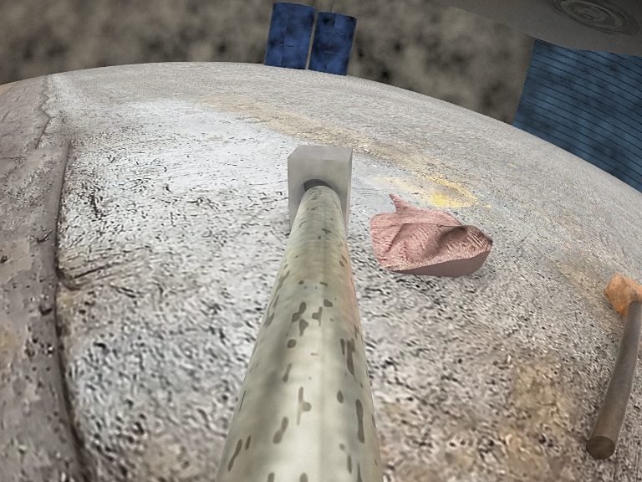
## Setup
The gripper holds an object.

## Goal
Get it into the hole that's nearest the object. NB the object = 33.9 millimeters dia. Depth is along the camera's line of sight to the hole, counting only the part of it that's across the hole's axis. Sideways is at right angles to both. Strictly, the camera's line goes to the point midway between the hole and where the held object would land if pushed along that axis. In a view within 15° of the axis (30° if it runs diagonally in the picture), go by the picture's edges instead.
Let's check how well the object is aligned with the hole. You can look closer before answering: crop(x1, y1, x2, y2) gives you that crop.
crop(230, 130, 390, 290)
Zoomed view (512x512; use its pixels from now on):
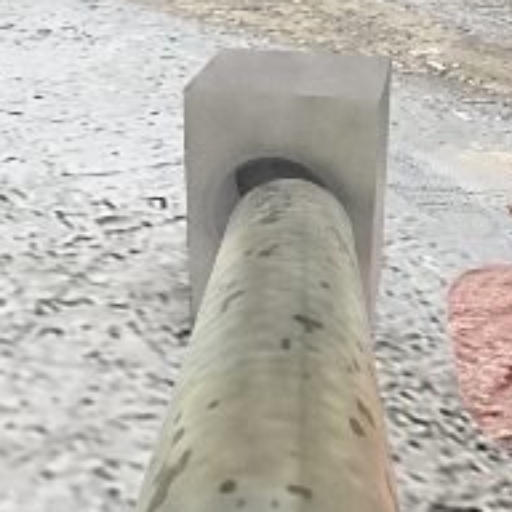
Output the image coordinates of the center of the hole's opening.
[274, 216]
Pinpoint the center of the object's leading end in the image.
[289, 240]
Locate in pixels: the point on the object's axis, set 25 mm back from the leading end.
[287, 264]
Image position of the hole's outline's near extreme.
[296, 162]
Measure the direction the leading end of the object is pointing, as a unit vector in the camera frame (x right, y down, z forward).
[0.02, -0.34, 0.94]
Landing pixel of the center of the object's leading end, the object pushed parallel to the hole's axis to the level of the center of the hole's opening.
[295, 224]
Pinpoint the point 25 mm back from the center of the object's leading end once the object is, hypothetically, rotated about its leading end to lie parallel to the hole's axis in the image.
[273, 281]
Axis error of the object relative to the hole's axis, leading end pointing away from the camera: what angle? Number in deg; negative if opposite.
13
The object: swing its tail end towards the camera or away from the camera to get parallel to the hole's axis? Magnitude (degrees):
13° away
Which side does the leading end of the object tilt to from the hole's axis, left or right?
Left
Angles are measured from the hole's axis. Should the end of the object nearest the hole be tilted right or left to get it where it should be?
right
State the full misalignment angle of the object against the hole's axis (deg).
13
